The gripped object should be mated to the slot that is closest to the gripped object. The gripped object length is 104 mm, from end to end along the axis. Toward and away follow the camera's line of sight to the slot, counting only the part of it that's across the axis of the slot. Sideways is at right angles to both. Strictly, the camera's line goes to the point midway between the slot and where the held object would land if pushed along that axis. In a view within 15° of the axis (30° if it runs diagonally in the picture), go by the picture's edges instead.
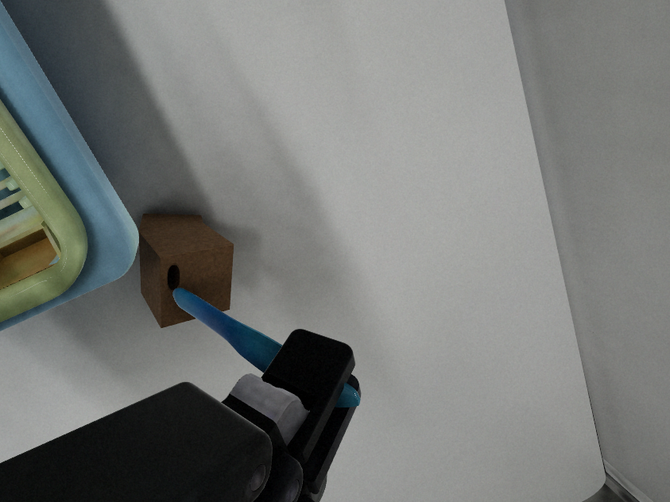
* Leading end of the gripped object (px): (174, 293)
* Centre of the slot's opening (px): (173, 277)
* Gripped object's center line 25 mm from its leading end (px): (201, 310)
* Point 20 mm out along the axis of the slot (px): (187, 294)
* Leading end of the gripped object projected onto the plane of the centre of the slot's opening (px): (169, 287)

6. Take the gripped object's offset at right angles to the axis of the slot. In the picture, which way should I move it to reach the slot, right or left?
right

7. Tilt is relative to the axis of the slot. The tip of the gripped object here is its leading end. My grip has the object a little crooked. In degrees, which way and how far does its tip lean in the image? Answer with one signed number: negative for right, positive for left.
13°

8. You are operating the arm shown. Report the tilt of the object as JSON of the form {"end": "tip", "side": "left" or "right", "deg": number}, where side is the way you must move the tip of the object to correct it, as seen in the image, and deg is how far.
{"end": "tip", "side": "right", "deg": 13}

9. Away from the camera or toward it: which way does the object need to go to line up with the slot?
toward

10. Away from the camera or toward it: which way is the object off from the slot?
away
